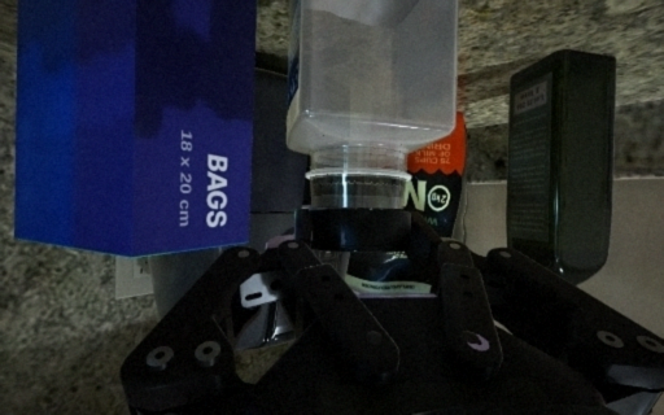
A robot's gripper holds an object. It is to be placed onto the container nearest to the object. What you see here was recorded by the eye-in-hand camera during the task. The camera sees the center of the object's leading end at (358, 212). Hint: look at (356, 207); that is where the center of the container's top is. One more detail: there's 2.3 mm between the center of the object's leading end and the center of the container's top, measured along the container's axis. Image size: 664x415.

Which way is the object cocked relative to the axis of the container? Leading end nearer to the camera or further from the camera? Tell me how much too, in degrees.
3° further

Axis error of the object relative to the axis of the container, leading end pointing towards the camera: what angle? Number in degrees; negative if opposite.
-3

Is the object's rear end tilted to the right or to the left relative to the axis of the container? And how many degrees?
1° right
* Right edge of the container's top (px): (403, 209)
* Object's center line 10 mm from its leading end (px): (357, 230)
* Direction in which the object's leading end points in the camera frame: [0.02, -1.00, 0.06]
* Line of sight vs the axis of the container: 90°
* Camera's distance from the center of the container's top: 16.6 cm
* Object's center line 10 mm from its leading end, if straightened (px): (357, 230)
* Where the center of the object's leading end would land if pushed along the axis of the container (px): (358, 207)
